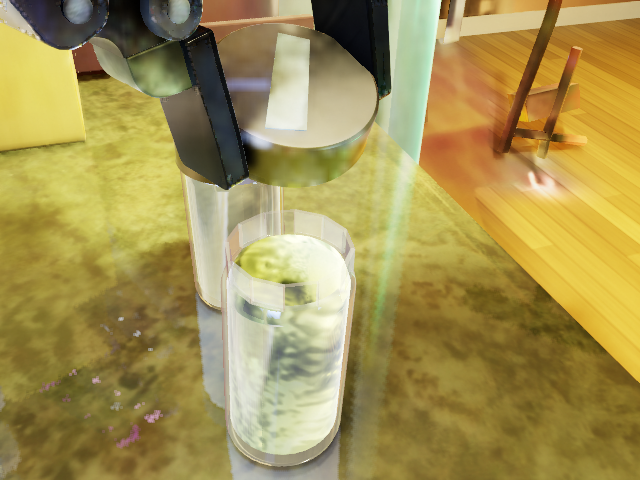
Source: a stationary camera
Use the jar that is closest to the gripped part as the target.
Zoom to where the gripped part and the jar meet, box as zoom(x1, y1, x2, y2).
zoom(70, 0, 450, 380)
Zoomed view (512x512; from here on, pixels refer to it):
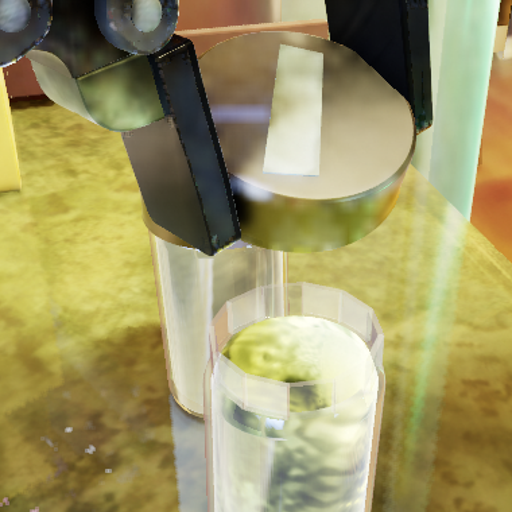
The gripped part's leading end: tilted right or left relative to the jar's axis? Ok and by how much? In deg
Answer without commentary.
left, 9°
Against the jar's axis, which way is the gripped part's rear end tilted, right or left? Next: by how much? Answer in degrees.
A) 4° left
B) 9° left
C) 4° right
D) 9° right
D
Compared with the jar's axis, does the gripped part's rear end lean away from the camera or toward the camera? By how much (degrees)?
toward, 21°
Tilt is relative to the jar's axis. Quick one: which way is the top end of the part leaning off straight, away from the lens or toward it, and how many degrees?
Toward the lens, 21°
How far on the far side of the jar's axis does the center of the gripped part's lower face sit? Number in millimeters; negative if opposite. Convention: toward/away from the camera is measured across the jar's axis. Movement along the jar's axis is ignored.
-0.3
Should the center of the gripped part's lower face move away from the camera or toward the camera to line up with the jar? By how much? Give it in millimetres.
away, 0.3 mm
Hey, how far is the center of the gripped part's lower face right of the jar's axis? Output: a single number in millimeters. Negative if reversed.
-1.7
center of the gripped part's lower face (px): (287,160)
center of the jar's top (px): (295,330)
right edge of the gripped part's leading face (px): (400,174)
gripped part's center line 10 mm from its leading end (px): (295,123)
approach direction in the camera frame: [-0.03, 0.81, 0.59]
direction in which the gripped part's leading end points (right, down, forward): [-0.20, 0.54, 0.82]
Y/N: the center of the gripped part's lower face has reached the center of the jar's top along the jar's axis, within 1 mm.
no
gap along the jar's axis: 41.6 mm
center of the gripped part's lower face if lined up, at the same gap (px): (296,160)
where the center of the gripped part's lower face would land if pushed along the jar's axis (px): (288,331)
